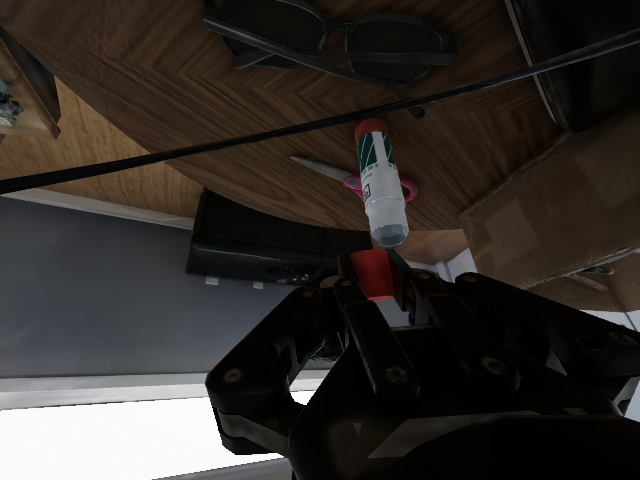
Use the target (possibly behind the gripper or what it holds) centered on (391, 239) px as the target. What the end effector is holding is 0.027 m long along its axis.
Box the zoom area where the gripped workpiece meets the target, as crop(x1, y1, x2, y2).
crop(300, 190, 430, 320)
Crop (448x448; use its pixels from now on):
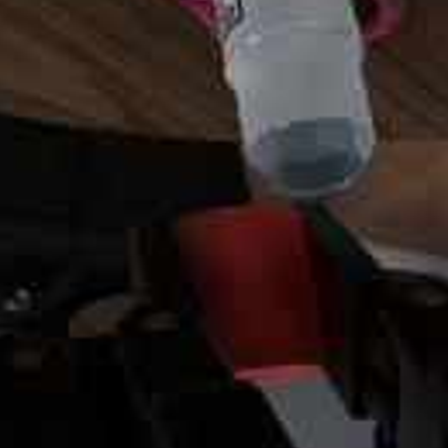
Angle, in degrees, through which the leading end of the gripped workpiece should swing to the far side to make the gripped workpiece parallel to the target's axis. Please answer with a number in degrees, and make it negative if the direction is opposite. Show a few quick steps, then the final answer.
Leading end at [229, 228]
20 mm back along its center line: [246, 339]
If it were straight, that would be at [243, 335]
The difference has a component of 6.4 px to the far side
At about 1.96 px/mm, that's 6.4 / 1.96 = 3.3 mm
Its tail end leans asin(3.3 / 20) = 9° that way, so its leading end points to the near side
So: 9
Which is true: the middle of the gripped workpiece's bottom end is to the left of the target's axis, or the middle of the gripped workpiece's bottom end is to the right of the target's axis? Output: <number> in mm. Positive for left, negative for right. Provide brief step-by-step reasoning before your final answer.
Leading end at [229, 228], target at [314, 171]
Gap along the axis ≈ 9.8 mm
Pushed straight on, it lands at [222, 180]
Its miss has a component of 91.9 px left
Scale that way ≈ 5.57 px/mm
Offset = 91.9 / 5.57 = 16.5 mm
So: 16.5
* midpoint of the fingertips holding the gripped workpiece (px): [226, 258]
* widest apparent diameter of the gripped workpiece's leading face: 149 px
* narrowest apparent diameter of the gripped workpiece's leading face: 41 px
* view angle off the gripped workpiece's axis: 74°
